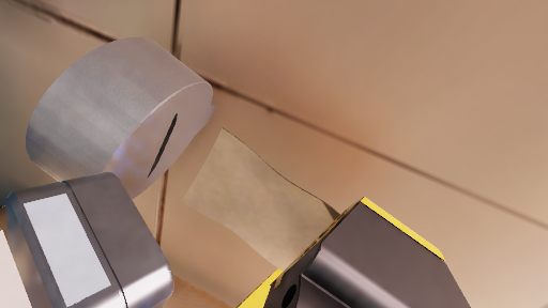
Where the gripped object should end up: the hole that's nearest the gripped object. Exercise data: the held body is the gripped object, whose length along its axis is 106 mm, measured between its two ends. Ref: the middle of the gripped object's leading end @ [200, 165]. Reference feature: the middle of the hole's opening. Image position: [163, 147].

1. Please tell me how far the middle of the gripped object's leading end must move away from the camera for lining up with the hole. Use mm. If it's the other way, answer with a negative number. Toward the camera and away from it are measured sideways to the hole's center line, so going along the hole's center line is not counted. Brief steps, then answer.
Leading end at [200, 165], hole at [163, 147]
Gap along the axis ≈ 29.7 mm
Pushed straight in, it lands at [153, 130]
Its miss has a component of 18.1 px closer to the camera
Scale that way ≈ 0.59 px/mm
Offset = 18.1 / 0.59 = 30.7 mm
=> +30.7
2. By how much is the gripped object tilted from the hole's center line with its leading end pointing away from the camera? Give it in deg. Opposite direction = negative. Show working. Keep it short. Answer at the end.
If it were straight, the gripped object would be seen about 81° from end-on
It's seen about 82° from end-on
Its back end leans 82 - 81 = 1° farther from the camera, so its leading end points closer to the camera
=> -1
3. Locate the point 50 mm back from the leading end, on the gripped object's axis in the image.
[278, 223]
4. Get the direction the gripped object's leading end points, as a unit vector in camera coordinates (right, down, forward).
[-0.80, -0.60, -0.04]
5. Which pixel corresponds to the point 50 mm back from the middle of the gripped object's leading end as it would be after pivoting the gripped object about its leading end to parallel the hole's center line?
[278, 224]
